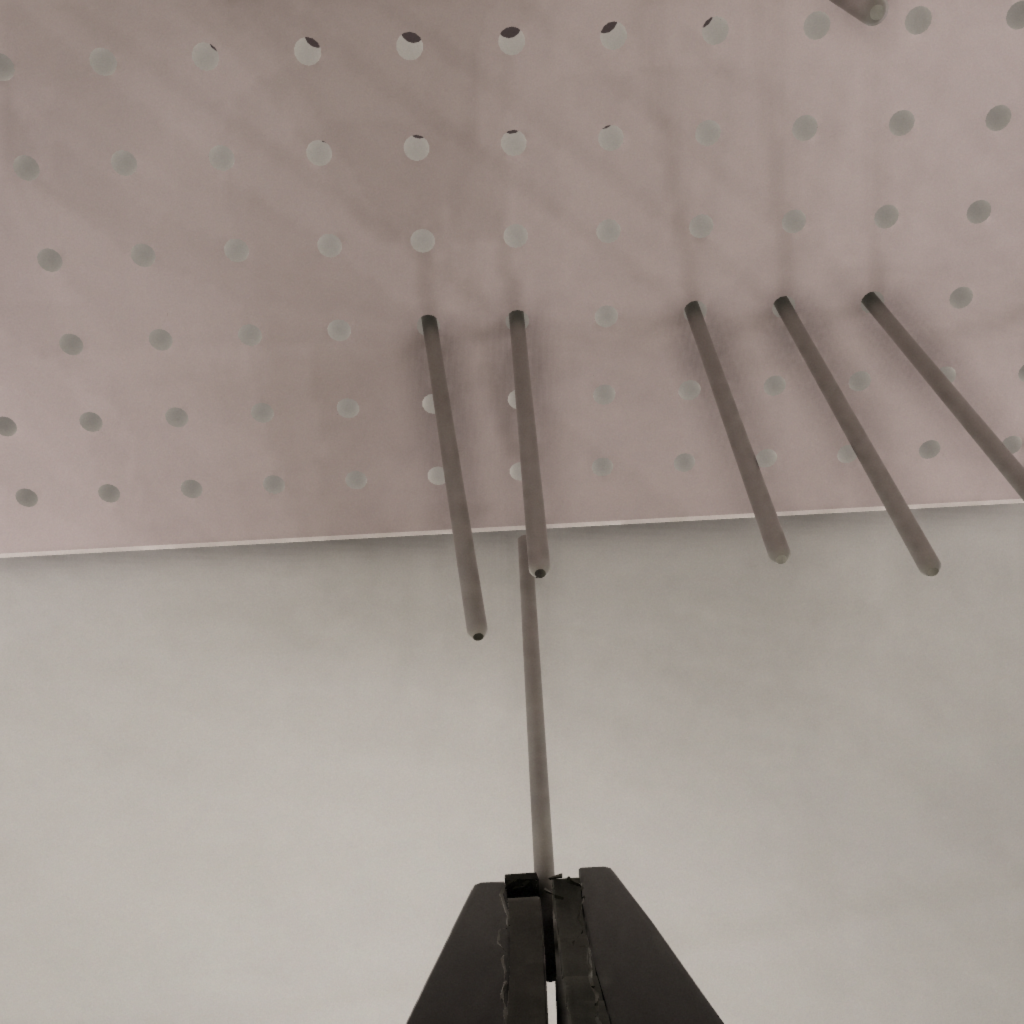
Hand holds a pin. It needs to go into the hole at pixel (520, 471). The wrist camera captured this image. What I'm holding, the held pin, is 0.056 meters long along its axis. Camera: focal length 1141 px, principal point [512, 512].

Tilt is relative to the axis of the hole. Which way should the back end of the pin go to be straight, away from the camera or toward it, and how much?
Toward the camera, 3 degrees.

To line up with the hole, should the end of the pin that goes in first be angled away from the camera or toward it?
away

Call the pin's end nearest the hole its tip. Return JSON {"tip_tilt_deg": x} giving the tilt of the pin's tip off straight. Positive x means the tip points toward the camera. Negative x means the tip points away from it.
{"tip_tilt_deg": 3}

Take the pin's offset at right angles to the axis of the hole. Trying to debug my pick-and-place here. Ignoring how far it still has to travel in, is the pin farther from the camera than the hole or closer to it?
Farther
